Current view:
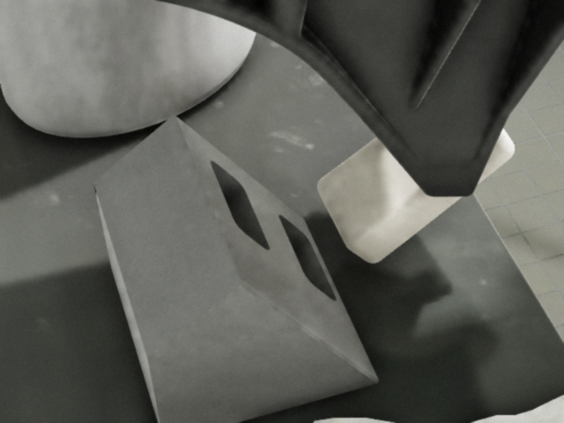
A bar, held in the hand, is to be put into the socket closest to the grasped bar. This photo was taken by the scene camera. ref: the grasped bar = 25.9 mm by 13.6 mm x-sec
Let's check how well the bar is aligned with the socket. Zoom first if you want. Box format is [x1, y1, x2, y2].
[230, 160, 460, 390]
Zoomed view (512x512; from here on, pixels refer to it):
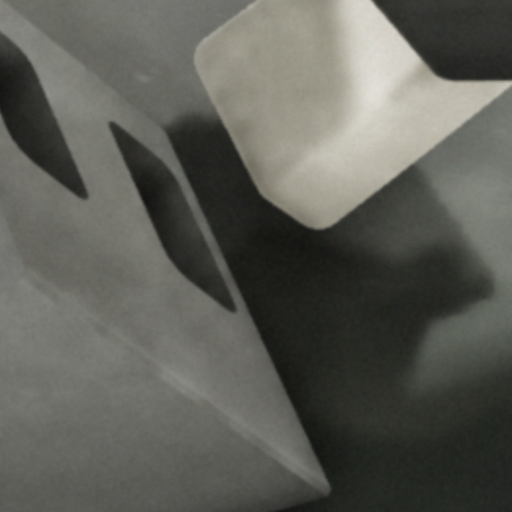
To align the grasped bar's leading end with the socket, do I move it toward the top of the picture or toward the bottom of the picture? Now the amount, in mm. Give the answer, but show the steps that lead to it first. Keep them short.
Leading end at (246, 146), socket at (172, 216)
Gap along the axis ≈ 11.5 mm
Pushed straight in, it lands at (170, 205)
Its miss has a component of 9.4 px toward the top of the picture
Scale that way ≈ 8.58 px/mm
Offset = 9.4 / 8.58 = 1.1 mm
Answer: 1.1 mm down
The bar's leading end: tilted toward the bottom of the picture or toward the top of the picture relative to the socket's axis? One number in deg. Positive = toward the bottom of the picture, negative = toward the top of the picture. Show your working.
Leading end at (246, 146)
20 mm back along its center line: (380, 41)
If it were straight, that would be at (380, 41)
The difference has a component of 0.0 px toward the top of the picture
At about 8.74 px/mm, that's 0.0 / 8.74 = 0.0 mm
Its back end leans asin(0.0 / 20) = 0° that way
Answer: 0
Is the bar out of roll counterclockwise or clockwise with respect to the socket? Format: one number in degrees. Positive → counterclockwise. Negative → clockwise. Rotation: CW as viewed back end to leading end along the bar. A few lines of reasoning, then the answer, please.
Across its leading end, its midline runs from (208, 75) to (285, 221)
Matched to the socket, that would run from (212, 78) to (281, 217)
So it's rolled about 5° counterclockwise
Answer: 5
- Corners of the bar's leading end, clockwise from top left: (180, 53), (236, 97), (314, 242), (257, 200)
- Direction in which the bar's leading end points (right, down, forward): [-0.76, 0.60, 0.24]
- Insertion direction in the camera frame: [-0.76, 0.60, 0.24]
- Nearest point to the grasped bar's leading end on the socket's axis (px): (248, 156)
